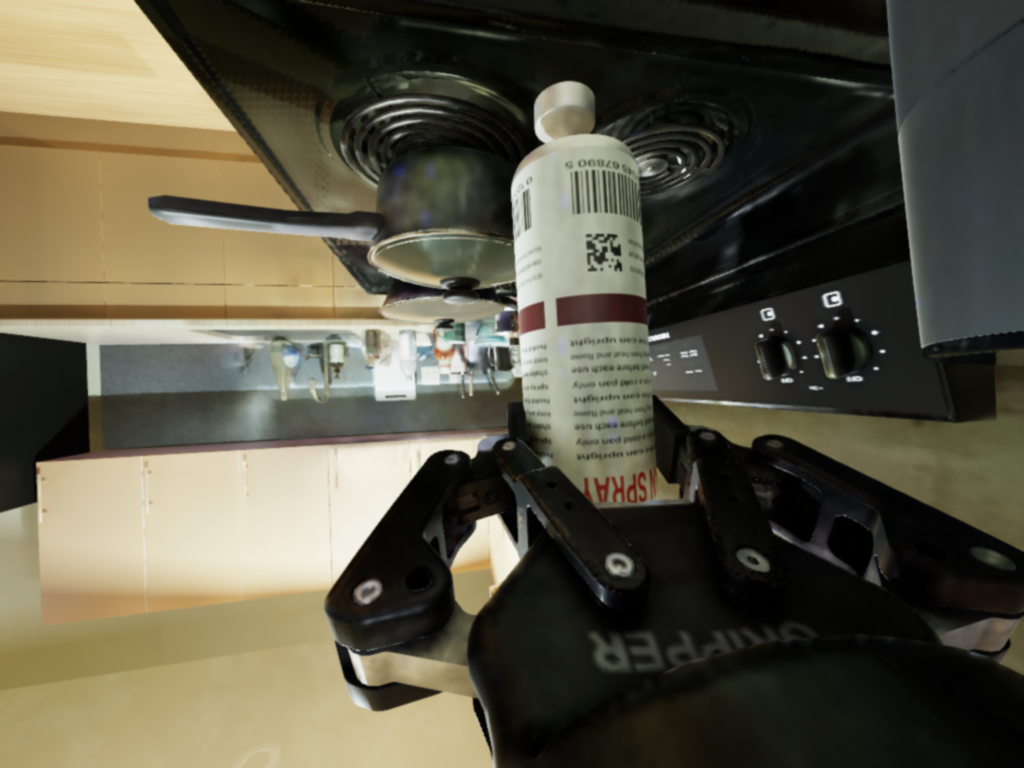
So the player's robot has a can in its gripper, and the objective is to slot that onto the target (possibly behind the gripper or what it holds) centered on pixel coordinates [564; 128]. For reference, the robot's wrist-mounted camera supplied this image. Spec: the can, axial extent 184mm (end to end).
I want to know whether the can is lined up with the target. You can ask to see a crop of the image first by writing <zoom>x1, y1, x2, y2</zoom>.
<zoom>340, 50, 720, 430</zoom>
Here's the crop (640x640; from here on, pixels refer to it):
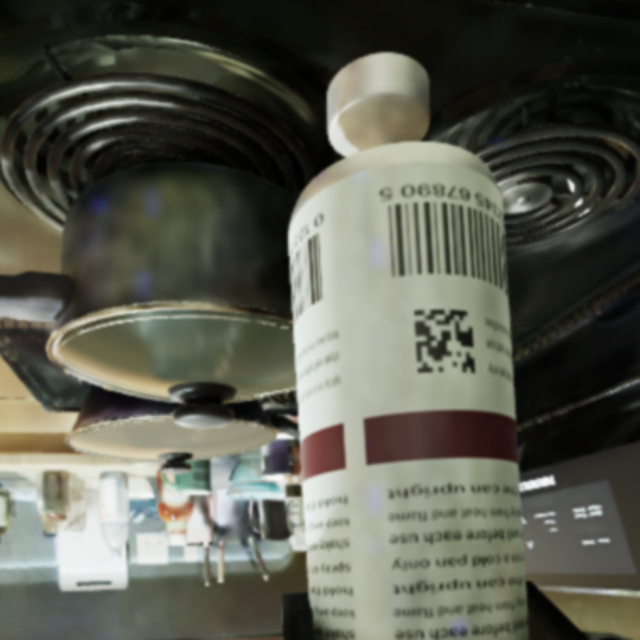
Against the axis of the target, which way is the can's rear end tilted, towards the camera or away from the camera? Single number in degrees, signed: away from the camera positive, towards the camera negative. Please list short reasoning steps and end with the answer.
If it were straight, the can would be seen about 61° from end-on
It's seen about 60° from end-on
Its rear end leans 61 - 60 = 1° towards the camera, so its leading end points away from the camera
So: -1
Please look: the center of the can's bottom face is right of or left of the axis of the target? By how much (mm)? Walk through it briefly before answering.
Leading end at (391, 207), target at (378, 131)
Gap along the axis ≈ 20.9 mm
Pushed straight on, it lands at (388, 124)
Its miss has a component of 10.2 px right
Scale that way ≈ 4.0 px/mm
Offset = 10.2 / 4.0 = 2.6 mm
So: 2.6 mm right
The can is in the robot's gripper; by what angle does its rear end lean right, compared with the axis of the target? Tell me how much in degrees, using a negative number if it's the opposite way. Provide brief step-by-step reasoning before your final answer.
Leading end at (391, 207)
50 mm back along its center line: (402, 403)
If it were straight, that would be at (398, 404)
The difference has a component of 4.8 px right
At about 4.02 px/mm, that's 4.8 / 4.02 = 1.2 mm
Its rear end leans asin(1.2 / 50) = 1° that way, so its leading end points left
So: +1
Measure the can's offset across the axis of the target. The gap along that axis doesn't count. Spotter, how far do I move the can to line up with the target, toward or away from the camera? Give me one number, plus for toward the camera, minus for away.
-1.9 mm
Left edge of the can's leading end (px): (293, 222)
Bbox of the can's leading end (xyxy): [292, 137, 494, 257]
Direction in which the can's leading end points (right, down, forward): [-0.06, -1.00, 0.01]
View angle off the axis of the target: 56°
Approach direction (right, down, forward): [-0.03, -1.00, 0.00]
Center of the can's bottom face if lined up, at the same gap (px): (381, 212)
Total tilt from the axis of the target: 1°
